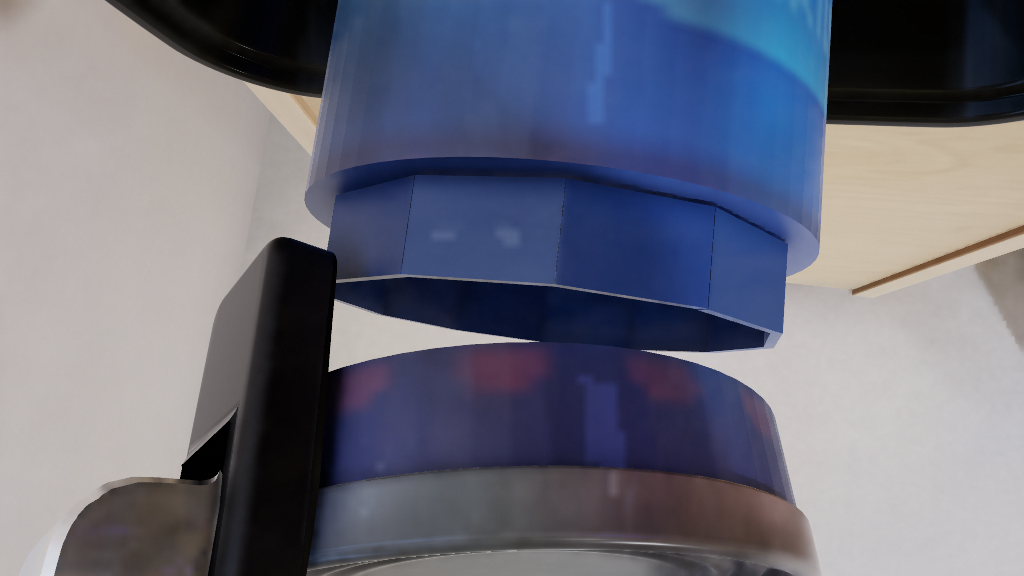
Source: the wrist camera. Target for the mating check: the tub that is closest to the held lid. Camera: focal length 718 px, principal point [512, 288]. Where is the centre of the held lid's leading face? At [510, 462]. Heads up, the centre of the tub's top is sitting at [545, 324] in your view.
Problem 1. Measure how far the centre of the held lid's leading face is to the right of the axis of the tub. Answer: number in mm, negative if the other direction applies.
-2.7
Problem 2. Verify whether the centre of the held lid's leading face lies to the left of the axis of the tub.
yes
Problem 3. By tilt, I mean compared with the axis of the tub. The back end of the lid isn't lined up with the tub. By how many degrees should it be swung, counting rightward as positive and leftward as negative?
-8.6°
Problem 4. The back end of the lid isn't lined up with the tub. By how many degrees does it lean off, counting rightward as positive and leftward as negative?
+8.6°
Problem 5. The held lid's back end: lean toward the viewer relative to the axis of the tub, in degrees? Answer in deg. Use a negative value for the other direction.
23.5
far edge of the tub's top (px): [540, 342]
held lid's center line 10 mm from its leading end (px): [512, 533]
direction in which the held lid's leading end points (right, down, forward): [-0.03, -0.84, 0.53]
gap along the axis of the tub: 20.3 mm
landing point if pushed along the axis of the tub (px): [526, 321]
